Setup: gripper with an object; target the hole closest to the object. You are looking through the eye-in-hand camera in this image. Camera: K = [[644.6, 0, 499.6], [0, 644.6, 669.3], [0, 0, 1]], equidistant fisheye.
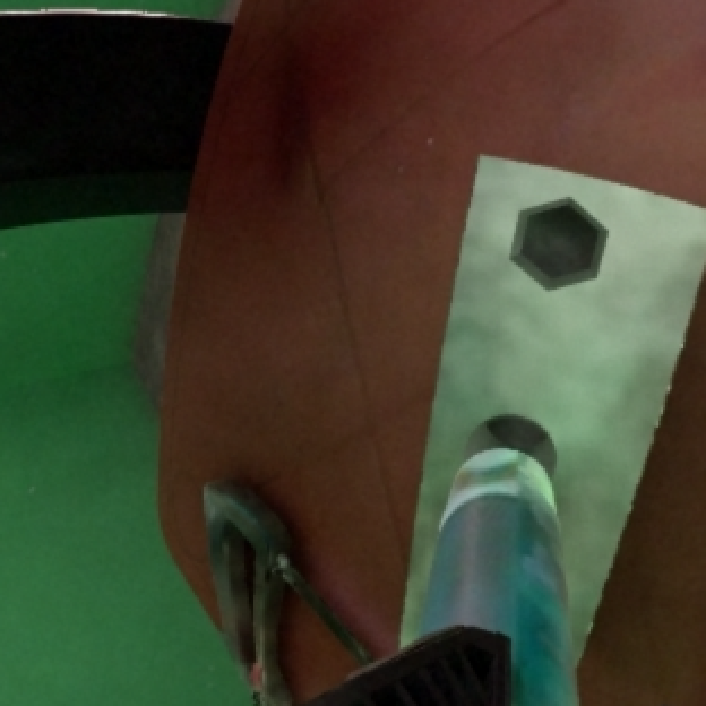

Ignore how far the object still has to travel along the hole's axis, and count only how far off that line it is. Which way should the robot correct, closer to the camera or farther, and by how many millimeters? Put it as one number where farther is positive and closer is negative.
+2 mm

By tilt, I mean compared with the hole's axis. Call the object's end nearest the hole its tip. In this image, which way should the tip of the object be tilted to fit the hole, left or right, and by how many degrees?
Right, 4.0 degrees

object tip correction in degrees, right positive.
4.0
